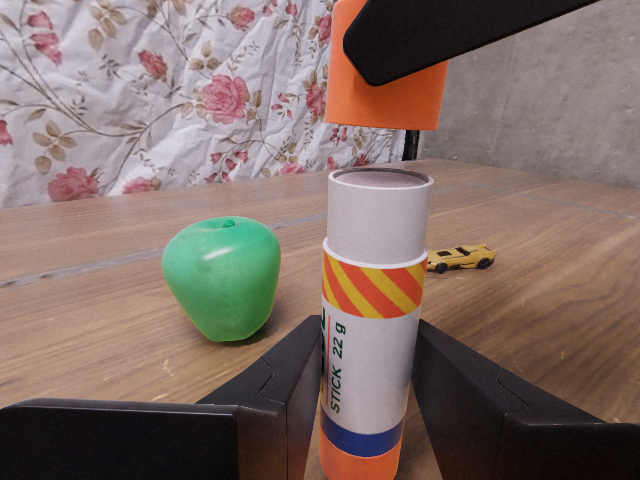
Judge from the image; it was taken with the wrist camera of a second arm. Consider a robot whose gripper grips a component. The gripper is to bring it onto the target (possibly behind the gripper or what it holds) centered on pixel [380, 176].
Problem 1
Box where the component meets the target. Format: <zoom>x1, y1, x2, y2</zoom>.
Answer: <zoom>260, 30, 480, 250</zoom>
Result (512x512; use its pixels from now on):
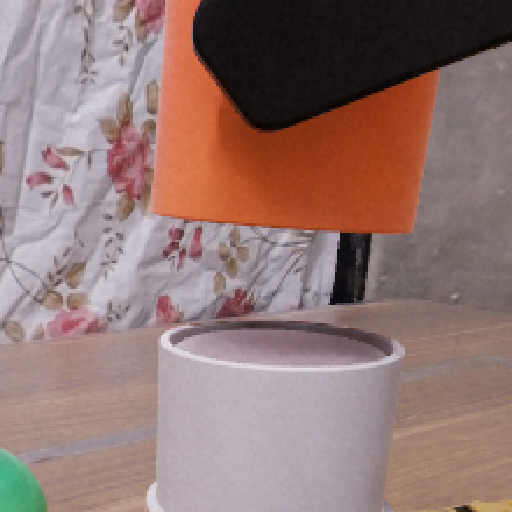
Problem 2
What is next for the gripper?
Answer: Tilt the component's top 3° left, pivoting on its lower end. Move the component 1 mm right and 8 mm to the near side. Then guide it straight on.
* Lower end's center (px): (278, 222)
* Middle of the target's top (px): (279, 340)
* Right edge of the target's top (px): (405, 346)
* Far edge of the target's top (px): (280, 319)
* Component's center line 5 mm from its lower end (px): (284, 171)
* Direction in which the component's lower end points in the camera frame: [-0.06, 0.93, 0.36]
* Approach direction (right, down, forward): [-0.02, 0.93, 0.37]
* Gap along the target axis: 11 mm
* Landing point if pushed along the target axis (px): (270, 326)
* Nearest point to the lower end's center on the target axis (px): (288, 226)
